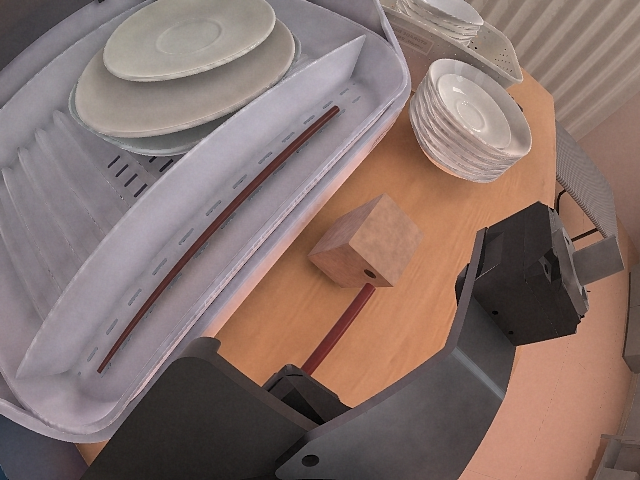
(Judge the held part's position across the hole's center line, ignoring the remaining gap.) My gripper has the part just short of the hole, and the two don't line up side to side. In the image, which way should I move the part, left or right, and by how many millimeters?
Left, 4 mm
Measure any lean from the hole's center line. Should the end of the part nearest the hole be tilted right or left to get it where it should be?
left
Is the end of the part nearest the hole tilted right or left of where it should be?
right
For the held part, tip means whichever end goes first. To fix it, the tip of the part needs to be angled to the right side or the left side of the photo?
It needs to be angled to the left side.
